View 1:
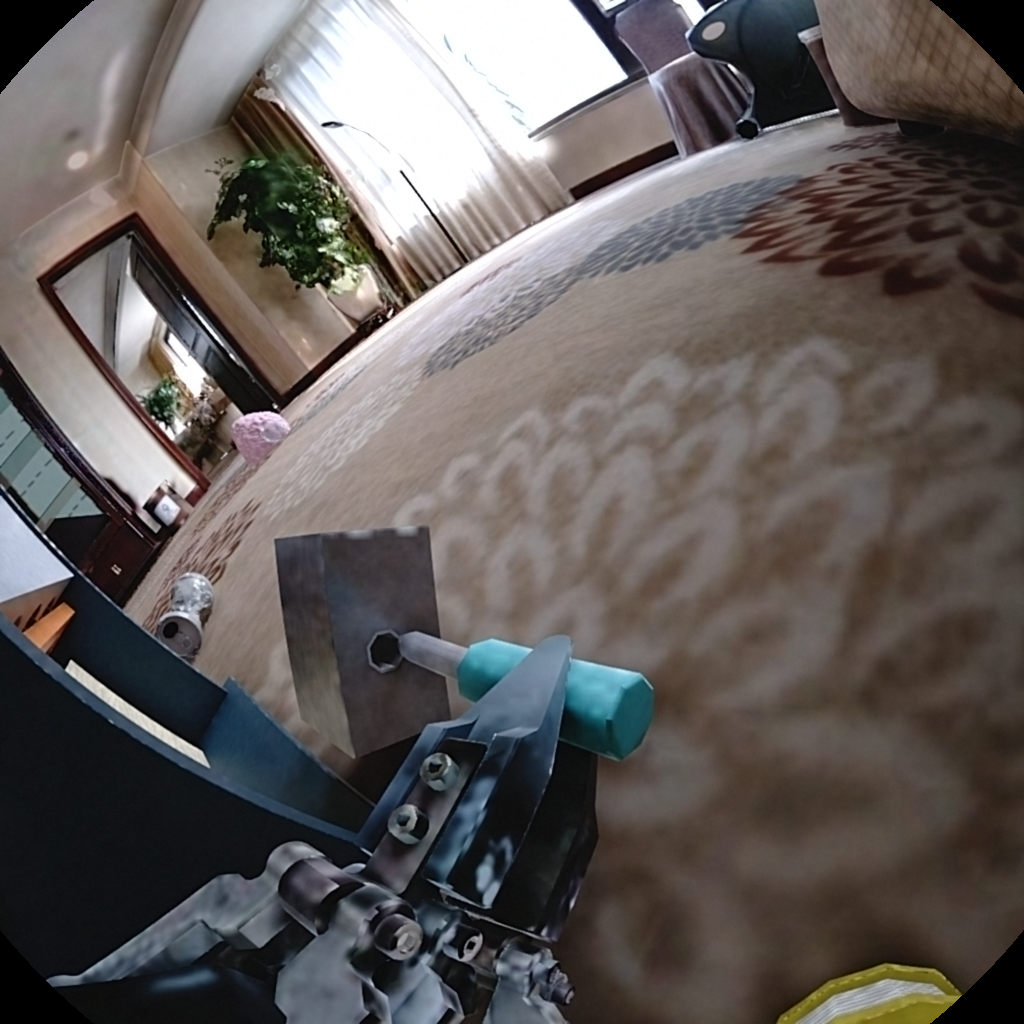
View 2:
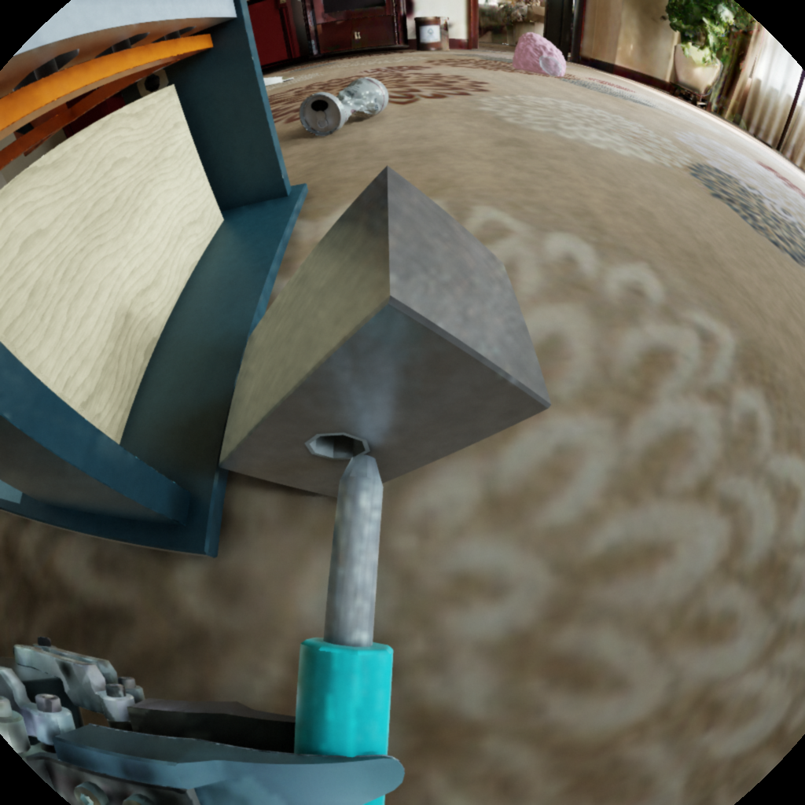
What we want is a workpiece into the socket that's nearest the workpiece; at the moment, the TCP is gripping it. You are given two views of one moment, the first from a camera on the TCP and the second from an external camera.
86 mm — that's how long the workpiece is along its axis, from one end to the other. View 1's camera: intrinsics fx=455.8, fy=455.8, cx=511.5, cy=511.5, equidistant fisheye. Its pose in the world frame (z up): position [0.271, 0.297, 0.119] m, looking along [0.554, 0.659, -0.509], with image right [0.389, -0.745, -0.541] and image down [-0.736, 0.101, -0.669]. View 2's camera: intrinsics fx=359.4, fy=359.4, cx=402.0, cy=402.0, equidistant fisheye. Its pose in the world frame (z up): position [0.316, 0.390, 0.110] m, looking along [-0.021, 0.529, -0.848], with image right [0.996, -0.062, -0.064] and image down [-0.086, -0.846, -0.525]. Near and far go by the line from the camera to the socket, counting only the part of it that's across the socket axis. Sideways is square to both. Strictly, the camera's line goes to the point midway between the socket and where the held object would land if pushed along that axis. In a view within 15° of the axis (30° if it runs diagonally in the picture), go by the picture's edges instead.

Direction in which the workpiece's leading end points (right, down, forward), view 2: [0.05, -0.85, 0.53]
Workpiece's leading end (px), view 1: [403, 642]
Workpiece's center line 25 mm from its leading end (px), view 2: [353, 571]
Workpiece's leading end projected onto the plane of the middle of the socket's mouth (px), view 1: [400, 641]
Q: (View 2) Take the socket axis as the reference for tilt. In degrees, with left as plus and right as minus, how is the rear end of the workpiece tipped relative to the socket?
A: +5.0°
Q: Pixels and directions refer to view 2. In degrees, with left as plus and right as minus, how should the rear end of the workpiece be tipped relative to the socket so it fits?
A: -5.0°
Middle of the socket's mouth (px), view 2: [337, 447]
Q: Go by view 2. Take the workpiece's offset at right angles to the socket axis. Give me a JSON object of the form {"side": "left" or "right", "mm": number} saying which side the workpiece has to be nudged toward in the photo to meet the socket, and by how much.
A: {"side": "left", "mm": 6.0}
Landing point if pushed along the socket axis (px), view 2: [364, 451]
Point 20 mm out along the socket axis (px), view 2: [334, 537]
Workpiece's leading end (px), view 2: [364, 458]
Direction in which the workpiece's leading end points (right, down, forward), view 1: [-0.69, 0.03, 0.72]
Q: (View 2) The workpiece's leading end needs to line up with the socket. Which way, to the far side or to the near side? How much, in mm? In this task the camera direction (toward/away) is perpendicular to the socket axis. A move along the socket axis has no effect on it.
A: 1.6 mm to the near side
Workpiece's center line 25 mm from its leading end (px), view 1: [447, 659]
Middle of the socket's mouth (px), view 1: [386, 651]
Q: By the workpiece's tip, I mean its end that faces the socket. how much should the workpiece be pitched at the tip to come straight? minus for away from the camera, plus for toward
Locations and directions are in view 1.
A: +2.1°
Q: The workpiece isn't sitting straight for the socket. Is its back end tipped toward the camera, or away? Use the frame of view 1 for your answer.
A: Toward
